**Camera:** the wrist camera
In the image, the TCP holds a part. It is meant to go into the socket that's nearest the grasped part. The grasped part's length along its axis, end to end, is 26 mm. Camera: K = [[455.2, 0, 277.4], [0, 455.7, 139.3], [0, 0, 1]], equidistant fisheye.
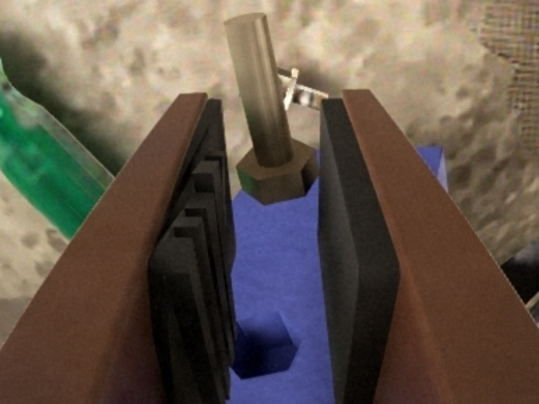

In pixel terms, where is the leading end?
[281, 181]
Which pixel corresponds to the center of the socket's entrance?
[260, 344]
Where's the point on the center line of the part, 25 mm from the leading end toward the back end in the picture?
[245, 25]
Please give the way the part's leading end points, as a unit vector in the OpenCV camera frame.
[0.19, 0.87, 0.46]
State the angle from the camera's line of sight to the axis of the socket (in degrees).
40°
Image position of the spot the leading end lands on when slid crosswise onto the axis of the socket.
[193, 212]
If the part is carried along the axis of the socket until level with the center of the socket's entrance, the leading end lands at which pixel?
[328, 321]
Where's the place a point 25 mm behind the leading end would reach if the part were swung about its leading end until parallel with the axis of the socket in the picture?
[229, 29]
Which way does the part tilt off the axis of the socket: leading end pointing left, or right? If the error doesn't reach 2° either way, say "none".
Left
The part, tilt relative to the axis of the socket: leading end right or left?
Left
